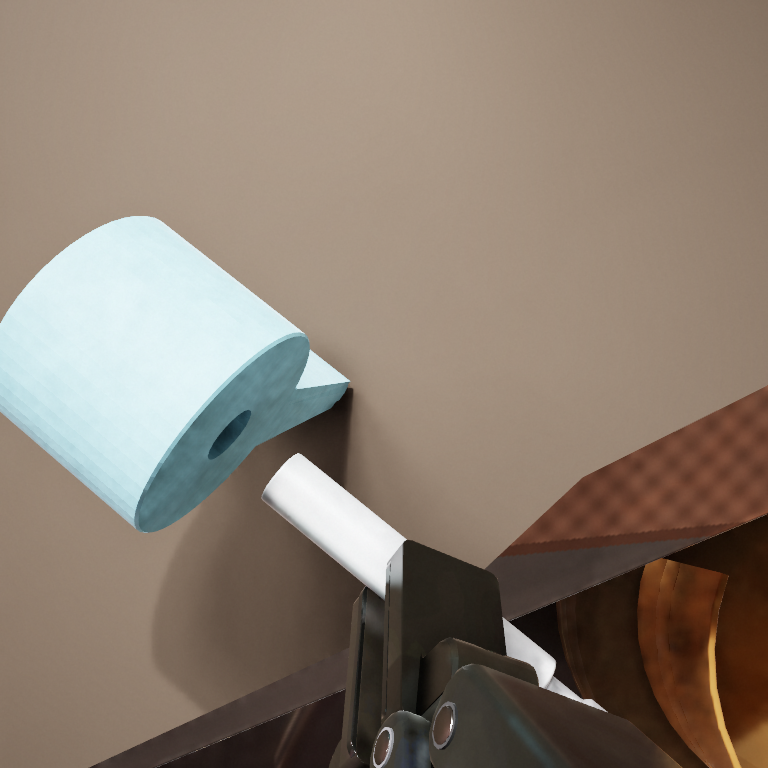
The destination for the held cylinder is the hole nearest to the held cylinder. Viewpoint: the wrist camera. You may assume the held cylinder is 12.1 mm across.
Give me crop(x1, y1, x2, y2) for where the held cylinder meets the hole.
crop(190, 350, 450, 610)
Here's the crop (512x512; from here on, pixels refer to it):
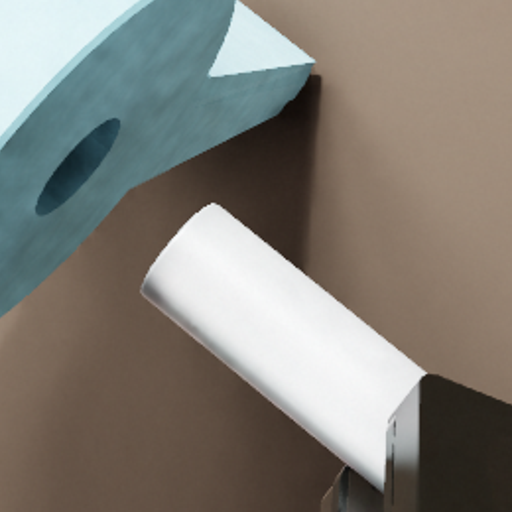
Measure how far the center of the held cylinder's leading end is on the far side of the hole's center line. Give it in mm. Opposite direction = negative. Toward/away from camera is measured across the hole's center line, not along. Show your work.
Leading end at (177, 247), hole at (78, 167)
Gap along the axis ≈ 12.8 mm
Pushed straight in, it lands at (85, 171)
Its miss has a component of 8.1 px farther from the camera
Scale that way ≈ 2.37 px/mm
Offset = 8.1 / 2.37 = 3.4 mm
=> 3.4
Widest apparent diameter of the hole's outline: 126 px
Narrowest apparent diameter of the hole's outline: 31 px
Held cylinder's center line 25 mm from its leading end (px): (363, 399)
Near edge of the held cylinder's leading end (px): (169, 240)
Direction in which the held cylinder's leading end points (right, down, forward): [-0.78, -0.61, 0.14]
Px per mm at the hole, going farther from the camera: 2.4
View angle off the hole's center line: 76 deg
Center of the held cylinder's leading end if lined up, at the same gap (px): (172, 244)
